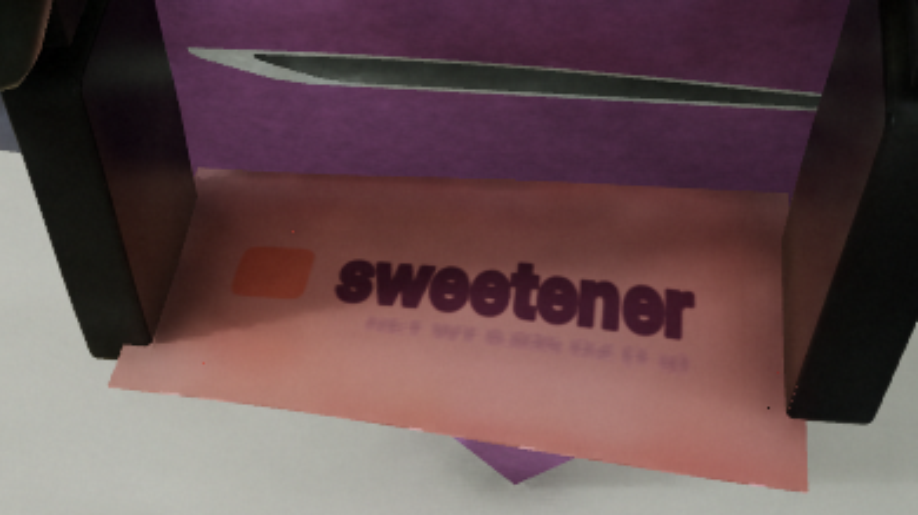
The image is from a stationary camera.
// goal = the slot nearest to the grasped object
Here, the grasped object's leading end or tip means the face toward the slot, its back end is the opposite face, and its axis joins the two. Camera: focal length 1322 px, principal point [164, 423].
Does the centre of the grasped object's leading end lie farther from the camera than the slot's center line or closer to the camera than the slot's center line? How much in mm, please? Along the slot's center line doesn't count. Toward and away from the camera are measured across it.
closer, 1.9 mm
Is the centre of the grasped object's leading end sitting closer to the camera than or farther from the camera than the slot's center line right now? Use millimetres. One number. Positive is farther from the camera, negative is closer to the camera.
-1.9
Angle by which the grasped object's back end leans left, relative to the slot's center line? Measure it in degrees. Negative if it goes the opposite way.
-1.3
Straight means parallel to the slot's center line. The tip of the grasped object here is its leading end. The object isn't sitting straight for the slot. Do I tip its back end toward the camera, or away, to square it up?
Away
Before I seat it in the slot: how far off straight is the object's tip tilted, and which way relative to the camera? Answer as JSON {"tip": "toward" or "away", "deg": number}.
{"tip": "away", "deg": 9.1}
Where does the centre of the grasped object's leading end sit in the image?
[477, 175]
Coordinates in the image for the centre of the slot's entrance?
[536, 79]
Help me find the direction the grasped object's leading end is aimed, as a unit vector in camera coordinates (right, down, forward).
[0.24, -0.82, 0.53]
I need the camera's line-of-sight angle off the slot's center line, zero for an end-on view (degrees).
50.4°
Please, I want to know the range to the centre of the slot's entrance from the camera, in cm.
15.6 cm
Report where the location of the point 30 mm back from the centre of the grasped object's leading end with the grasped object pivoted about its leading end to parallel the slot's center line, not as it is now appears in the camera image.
[431, 429]
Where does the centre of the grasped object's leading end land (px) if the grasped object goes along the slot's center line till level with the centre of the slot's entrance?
[498, 64]
